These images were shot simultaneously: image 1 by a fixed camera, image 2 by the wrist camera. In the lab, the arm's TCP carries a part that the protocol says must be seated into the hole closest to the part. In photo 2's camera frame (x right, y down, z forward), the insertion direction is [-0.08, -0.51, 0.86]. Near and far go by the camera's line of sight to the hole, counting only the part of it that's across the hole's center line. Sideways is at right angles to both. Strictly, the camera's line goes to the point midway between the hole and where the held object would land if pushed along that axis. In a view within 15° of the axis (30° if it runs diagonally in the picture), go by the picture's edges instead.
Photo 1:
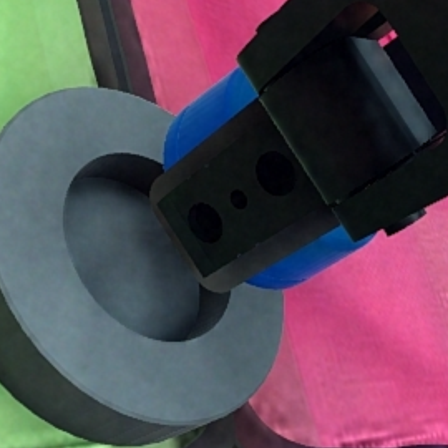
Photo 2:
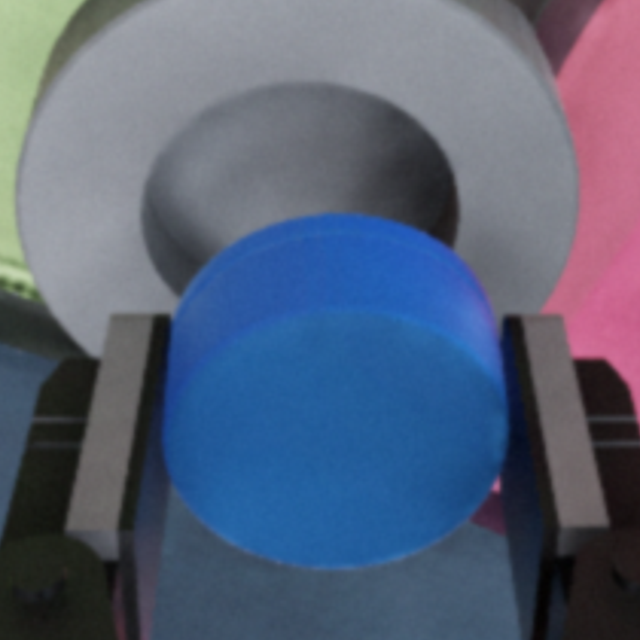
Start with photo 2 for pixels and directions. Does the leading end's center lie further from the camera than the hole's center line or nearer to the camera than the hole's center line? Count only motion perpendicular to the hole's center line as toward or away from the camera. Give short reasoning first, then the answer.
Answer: Photo 2: leading end at [335, 344], hole at [302, 218]
Photo 1: leading end at [244, 195], hole at [153, 244]
Let g be the gap along the axis, d the offset away from photo 2's camera, and s the offset to the right in photo 2
s ≈ 3.9 mm
In photo 2 it looks 15.5 mm out along the axis: 0.57 g + 0.82 d - 0.01 s = 15.5
In photo 1 it looks 19.9 mm out along the axis: 0.71 g - 0.02 d + 0.7 s = 19.9
Solving: g = 24.2 mm, d = 2.1 mm
So: further
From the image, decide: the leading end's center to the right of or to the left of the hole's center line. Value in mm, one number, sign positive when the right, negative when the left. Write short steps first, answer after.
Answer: Leading end at [335, 344], hole at [302, 218]
Gap along the axis ≈ 24.2 mm
Pushed straight in, it lands at [331, 230]
Its miss has a component of 28.7 px to the right
Scale that way ≈ 7.35 px/mm
Offset = 28.7 / 7.35 = 3.9 mm
So: 3.9
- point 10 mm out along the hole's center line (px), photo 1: [182, 224]
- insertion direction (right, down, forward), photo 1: [-0.63, 0.40, 0.67]
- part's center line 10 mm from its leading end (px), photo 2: [336, 398]
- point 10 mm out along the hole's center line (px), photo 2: [302, 262]
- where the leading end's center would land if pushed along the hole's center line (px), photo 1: [169, 245]
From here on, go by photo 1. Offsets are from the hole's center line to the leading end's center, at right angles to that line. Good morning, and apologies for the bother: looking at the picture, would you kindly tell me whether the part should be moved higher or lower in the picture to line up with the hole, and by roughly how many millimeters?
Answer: Higher, by 2.2 mm
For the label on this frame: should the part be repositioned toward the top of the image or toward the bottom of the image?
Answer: Top
